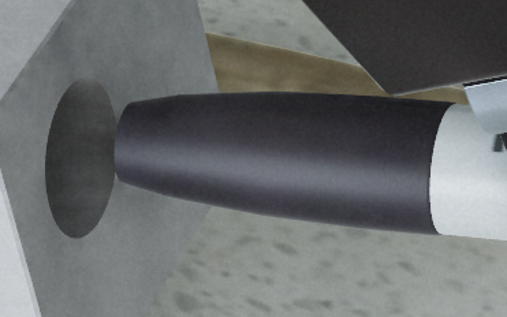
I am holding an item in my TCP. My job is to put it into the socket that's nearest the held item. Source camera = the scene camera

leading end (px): (126, 142)
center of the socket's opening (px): (81, 157)
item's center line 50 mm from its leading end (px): (438, 167)
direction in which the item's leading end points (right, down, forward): [-0.96, -0.08, 0.28]
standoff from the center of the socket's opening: 9 mm
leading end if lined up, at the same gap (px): (135, 159)
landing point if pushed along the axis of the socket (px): (72, 141)
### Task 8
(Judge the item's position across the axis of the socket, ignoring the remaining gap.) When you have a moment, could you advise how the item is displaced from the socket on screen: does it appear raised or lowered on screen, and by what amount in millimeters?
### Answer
Raised, 3 mm
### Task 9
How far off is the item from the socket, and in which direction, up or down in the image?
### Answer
3 mm up
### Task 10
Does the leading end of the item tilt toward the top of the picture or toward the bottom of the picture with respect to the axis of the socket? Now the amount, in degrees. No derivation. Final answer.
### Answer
up, 2.9°
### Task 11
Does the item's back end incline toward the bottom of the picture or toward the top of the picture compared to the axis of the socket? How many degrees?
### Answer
down, 2.9°
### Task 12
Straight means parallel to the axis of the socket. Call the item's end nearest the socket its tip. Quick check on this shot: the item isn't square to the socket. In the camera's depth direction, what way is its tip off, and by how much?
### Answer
Toward the camera, 6.5°
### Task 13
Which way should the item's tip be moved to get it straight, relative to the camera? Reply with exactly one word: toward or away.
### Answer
away
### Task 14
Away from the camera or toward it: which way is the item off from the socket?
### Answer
toward
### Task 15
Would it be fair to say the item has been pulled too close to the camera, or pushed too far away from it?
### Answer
pulled
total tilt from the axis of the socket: 7.1°
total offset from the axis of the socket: 4 mm
